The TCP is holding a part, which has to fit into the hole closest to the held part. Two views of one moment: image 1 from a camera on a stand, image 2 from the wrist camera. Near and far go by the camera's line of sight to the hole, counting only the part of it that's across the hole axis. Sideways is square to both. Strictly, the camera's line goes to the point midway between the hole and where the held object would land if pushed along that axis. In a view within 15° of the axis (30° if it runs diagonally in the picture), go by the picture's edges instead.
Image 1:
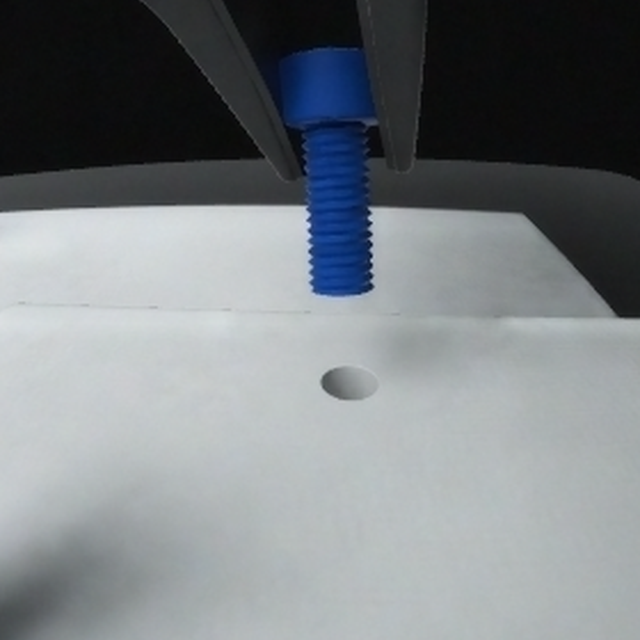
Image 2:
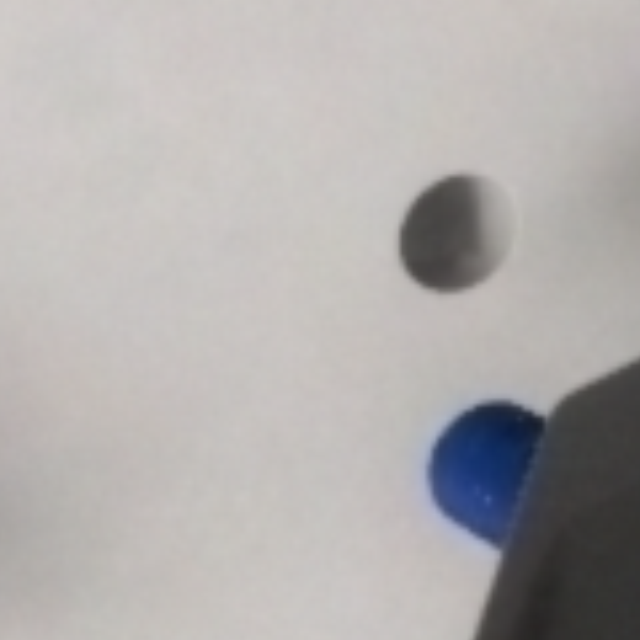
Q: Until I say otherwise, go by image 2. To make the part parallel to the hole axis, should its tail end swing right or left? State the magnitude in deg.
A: 13° left
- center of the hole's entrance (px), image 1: [350, 381]
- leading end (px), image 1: [341, 289]
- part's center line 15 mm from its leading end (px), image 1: [336, 167]
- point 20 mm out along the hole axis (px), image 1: [356, 265]
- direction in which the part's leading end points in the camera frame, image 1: [0.06, 0.97, 0.22]
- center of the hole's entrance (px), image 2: [460, 234]
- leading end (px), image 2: [484, 462]
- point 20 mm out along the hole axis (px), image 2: [586, 361]
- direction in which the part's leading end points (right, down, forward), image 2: [-0.55, -0.24, 0.80]
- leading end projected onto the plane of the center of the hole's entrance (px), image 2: [370, 317]
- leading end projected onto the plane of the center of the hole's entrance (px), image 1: [335, 415]
